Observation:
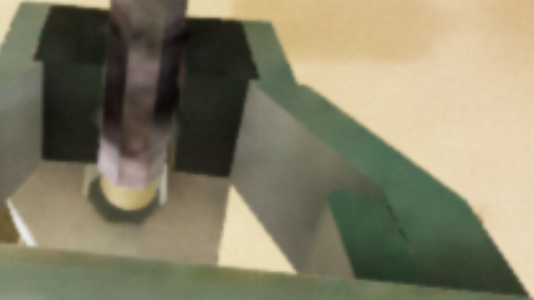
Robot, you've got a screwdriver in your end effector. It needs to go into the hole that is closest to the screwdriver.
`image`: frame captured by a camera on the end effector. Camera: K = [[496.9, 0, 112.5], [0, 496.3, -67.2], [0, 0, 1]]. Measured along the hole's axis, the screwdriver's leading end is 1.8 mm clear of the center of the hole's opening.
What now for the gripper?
Swing the screwdriver's tail end 19.6° closer to the camera, pivoting on its leading end. Move the screwdriver 0.20 cm farther from the camera. Then guide it straight in.
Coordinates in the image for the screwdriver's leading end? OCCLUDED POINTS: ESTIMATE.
[128, 186]
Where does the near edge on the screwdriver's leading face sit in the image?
[126, 212]
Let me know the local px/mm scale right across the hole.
5.4
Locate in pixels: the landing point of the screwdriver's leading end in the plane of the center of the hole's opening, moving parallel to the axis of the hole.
[128, 190]
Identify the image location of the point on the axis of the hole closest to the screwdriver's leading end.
[125, 174]
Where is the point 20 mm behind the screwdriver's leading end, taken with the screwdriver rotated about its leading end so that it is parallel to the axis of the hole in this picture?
[132, 138]
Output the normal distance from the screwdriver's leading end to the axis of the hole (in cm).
0.21
